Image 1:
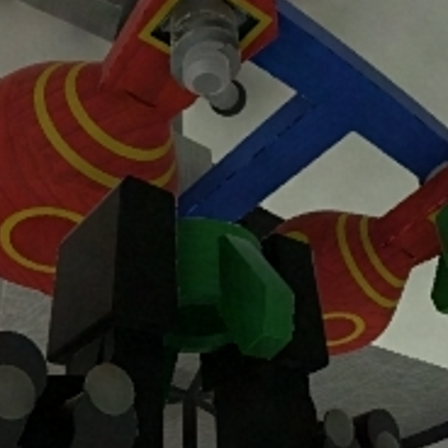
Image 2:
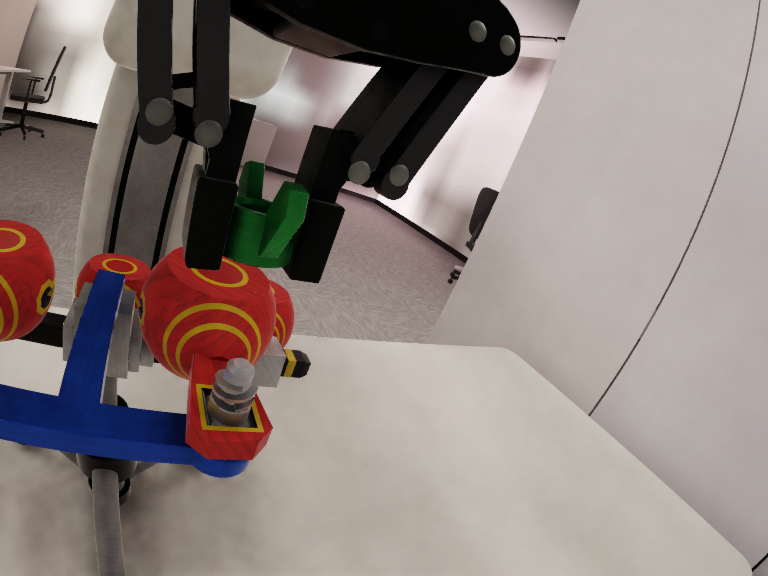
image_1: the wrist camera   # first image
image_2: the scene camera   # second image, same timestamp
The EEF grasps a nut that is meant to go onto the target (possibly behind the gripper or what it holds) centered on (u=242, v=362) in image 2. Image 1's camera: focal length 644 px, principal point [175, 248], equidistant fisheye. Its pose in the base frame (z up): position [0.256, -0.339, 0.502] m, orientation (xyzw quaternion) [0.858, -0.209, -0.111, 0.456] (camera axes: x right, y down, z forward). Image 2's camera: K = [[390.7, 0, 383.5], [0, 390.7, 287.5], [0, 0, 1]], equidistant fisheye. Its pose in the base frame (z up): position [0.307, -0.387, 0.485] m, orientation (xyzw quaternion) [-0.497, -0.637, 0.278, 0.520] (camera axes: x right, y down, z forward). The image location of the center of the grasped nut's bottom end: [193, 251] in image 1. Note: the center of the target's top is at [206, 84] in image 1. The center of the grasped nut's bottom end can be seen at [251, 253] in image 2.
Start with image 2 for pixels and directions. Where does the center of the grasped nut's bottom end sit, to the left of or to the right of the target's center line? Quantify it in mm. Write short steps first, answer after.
Leading end at [251, 253], target at [242, 362]
Gap along the axis ≈ 24.5 mm
Pushed straight on, it lands at [226, 343]
Its miss has a component of 19.5 px to the left
Scale that way ≈ 4.08 px/mm
Offset = 19.5 / 4.08 = 4.8 mm
So: Left, 4.8 mm

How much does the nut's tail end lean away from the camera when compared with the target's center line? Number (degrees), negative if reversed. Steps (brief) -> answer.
If it were straight, the nut would be seen about 70° from end-on
It's seen about 72° from end-on
Its tail end leans 72 - 70 = 2° further from the camera, so its leading end points nearer to the camera
So: 2

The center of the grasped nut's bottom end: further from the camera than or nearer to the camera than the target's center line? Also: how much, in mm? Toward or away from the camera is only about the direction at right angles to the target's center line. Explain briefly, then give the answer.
Image 2: leading end at [251, 253], target at [242, 362]
Image 1: leading end at [193, 251], target at [206, 84]
Let g be the gap along the axis, d the offset away from image 2's camera, and s the offset to the right in image 2
s ≈ -4.8 mm
In image 2 it looks 23.6 mm out along the axis: 0.82 g + 0.58 d + 0.02 s = 23.6
In image 1 it looks -2.7 mm across the axis (right is positive): -0.84 d - 0.54 s = -2.7
Solving: g = 24.4 mm, d = 6.3 mm
So: Further, 6.3 mm

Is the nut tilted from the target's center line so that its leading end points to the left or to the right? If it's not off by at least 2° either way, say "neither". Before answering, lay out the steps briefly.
Leading end at [251, 253]
10 mm back along its center line: [262, 210]
If it were straight, that would be at [264, 211]
The difference has a component of 2.8 px to the left
At about 4.55 px/mm, that's 2.8 / 4.55 = 0.6 mm
Its tail end leans asin(0.6 / 10) = 3° that way, so its leading end points to the right
So: Right

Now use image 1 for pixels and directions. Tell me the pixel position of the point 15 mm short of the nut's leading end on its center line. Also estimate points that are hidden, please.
[196, 358]

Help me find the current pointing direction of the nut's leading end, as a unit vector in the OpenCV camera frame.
[-0.01, -0.87, 0.50]

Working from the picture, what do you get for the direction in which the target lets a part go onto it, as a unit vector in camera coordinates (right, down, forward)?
[0.00, -0.83, 0.56]

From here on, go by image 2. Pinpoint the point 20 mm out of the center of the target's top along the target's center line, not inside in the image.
[263, 288]

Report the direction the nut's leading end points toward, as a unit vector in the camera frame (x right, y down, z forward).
[-0.32, 0.90, 0.30]

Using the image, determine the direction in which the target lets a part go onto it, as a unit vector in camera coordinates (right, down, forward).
[-0.39, 0.87, 0.31]

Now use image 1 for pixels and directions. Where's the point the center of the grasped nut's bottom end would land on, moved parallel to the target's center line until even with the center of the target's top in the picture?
[191, 121]

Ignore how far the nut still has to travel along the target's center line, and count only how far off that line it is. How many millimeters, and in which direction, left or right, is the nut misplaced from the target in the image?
2.6 mm, left

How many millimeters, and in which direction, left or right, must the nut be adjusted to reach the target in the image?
2.6 mm, right
